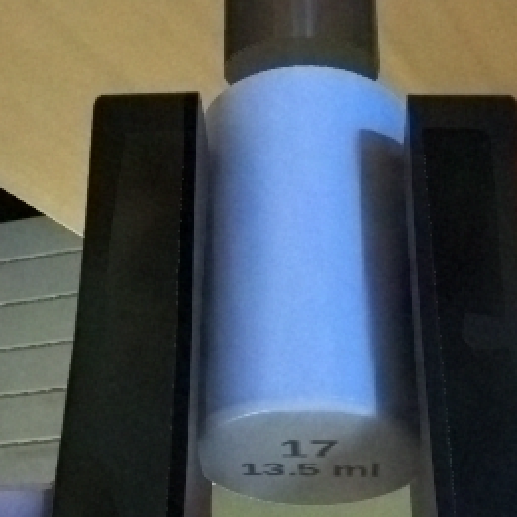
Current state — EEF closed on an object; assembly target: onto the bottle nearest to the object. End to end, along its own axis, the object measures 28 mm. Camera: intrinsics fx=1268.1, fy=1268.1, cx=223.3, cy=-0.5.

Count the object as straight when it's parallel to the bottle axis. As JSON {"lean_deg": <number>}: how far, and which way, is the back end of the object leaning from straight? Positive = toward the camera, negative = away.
{"lean_deg": 13}
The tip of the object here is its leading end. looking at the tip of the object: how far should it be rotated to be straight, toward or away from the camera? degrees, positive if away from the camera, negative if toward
-13°
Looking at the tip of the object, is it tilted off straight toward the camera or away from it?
Away
